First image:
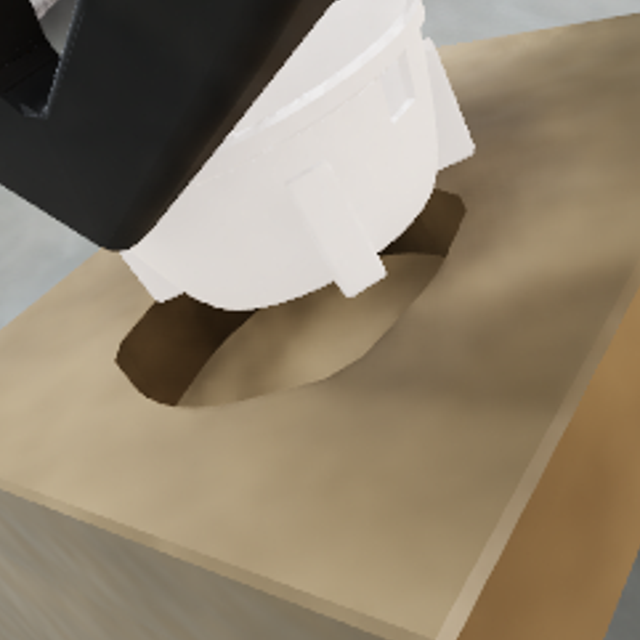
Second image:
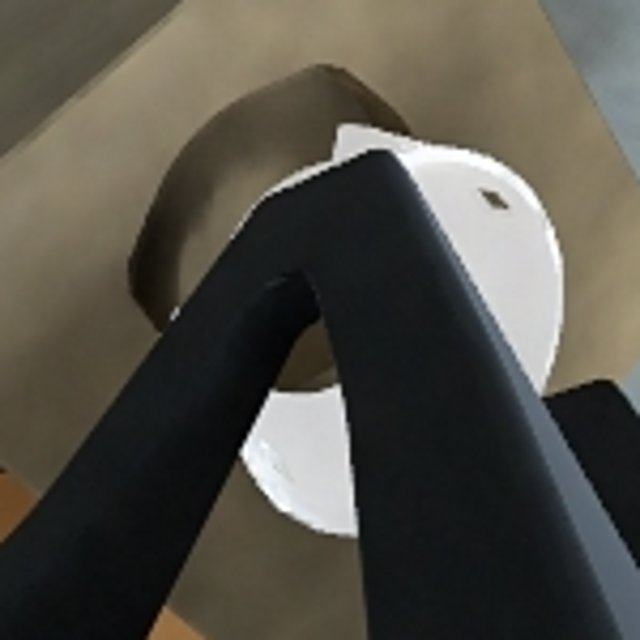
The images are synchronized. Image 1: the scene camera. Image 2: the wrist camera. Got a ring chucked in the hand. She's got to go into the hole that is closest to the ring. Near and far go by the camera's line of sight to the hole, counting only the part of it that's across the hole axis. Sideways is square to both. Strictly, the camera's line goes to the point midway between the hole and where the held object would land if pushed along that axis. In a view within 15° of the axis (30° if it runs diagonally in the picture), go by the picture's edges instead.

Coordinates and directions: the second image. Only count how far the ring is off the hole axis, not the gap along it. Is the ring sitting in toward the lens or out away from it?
out
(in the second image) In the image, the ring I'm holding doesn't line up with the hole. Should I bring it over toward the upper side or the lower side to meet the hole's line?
upper
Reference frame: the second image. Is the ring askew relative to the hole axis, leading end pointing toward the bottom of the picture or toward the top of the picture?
Down
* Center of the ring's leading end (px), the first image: [315, 221]
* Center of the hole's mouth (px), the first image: [289, 277]
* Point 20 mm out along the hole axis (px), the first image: [198, 107]
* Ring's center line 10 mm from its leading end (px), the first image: [269, 140]
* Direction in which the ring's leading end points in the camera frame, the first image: [0.42, 0.83, 0.37]
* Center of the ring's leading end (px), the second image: [324, 284]
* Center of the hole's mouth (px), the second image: [296, 235]
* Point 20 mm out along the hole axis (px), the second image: [395, 304]
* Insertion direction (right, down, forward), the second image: [-0.54, -0.19, 0.82]
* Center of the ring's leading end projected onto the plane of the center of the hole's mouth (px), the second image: [310, 274]
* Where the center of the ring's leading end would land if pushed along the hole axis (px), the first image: [328, 247]
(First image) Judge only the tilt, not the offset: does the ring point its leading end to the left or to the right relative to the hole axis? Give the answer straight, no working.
Right
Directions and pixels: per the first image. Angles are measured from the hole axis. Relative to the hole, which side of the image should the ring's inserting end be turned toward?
Left
